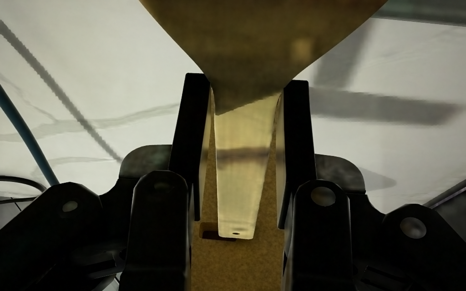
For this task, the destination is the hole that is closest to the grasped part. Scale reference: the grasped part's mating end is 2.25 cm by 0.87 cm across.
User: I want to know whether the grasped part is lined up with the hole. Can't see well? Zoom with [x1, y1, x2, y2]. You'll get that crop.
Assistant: [160, 141, 310, 291]
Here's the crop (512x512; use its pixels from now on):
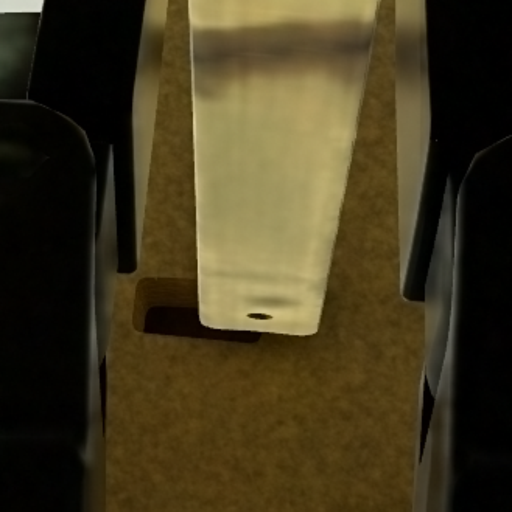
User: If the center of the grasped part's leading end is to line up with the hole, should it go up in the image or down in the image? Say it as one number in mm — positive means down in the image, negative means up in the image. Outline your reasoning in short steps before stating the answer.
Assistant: Leading end at (259, 312), hole at (198, 308)
Gap along the axis ≈ 2.6 mm
Pushed straight in, it lands at (259, 314)
Its miss has a component of 5.8 px down in the image
Scale that way ≈ 5.21 px/mm
Offset = 5.8 / 5.21 = 1.1 mm
Answer: -1.1
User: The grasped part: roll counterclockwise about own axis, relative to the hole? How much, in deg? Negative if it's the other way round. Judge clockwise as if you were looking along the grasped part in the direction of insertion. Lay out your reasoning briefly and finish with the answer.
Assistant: Across its leading end, its midline runs from (208, 308) to (310, 316)
Matched to the hole, that would run from (209, 307) to (310, 317)
So it's rolled about 1° counterclockwise
Answer: 1
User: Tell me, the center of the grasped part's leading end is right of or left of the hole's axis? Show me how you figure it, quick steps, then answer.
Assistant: Leading end at (259, 312), hole at (198, 308)
Gap along the axis ≈ 2.6 mm
Pushed straight in, it lands at (259, 314)
Its miss has a component of 60.7 px right
Scale that way ≈ 5.21 px/mm
Offset = 60.7 / 5.21 = 11.7 mm
Answer: right
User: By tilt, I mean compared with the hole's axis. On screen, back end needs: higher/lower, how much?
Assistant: Lower, 4°
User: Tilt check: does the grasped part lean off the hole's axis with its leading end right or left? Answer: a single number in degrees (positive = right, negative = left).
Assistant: 0
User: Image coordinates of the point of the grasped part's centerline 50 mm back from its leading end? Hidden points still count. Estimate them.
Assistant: (265, 241)
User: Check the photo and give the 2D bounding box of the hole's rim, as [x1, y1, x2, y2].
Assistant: [132, 276, 264, 343]
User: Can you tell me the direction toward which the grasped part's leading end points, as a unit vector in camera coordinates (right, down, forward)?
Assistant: [-0.01, 0.40, 0.92]
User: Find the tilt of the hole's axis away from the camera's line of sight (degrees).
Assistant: 9°
